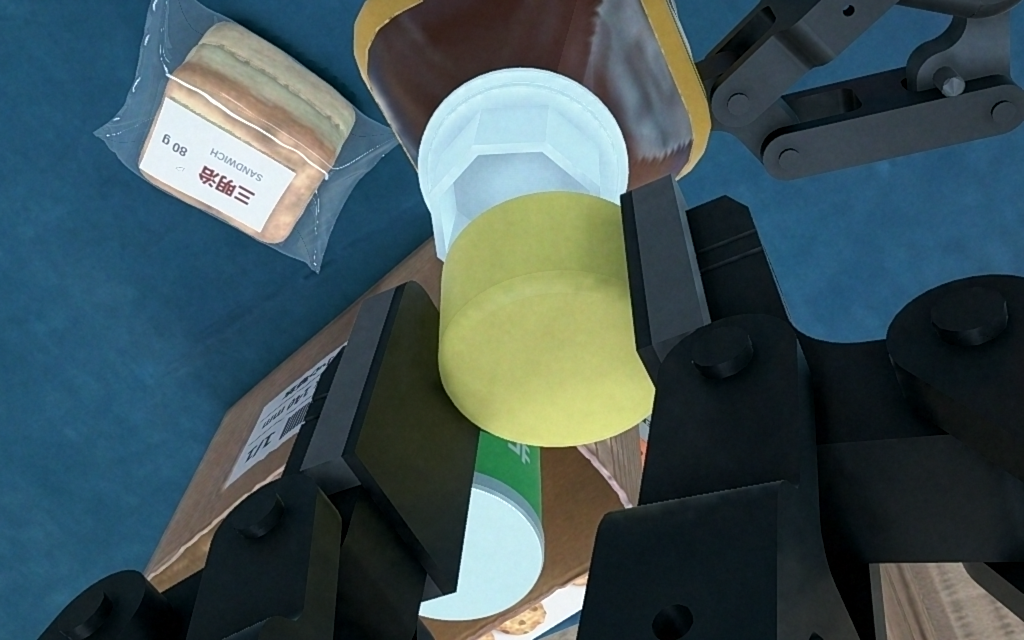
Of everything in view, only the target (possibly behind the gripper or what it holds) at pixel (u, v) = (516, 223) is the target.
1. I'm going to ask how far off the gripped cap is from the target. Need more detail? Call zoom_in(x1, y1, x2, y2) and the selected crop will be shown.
zoom_in(380, 0, 820, 440)
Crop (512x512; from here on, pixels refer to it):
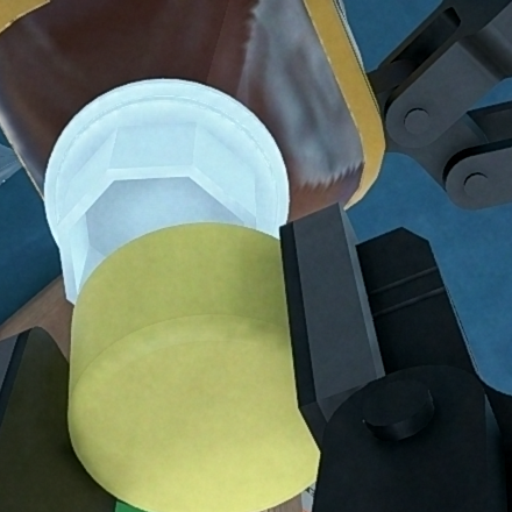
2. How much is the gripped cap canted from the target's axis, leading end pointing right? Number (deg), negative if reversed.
-4
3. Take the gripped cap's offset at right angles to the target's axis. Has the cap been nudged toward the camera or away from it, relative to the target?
Away from it
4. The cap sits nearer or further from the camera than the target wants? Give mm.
Further, 5.2 mm.
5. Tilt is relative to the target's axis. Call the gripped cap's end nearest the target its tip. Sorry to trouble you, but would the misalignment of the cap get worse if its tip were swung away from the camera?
No
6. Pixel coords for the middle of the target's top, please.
(158, 259)
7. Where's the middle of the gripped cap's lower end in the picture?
(202, 329)
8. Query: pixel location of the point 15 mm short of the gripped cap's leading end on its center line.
(208, 418)
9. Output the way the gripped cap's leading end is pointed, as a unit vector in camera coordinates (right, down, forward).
[-0.01, -0.67, 0.74]
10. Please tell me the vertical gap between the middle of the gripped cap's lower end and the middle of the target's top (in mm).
7.0 mm
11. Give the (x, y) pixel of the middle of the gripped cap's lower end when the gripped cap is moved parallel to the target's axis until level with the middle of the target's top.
(203, 300)
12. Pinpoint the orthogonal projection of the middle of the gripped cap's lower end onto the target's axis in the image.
(155, 287)
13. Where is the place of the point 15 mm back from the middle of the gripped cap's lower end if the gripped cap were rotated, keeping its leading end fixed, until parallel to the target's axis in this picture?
(199, 399)
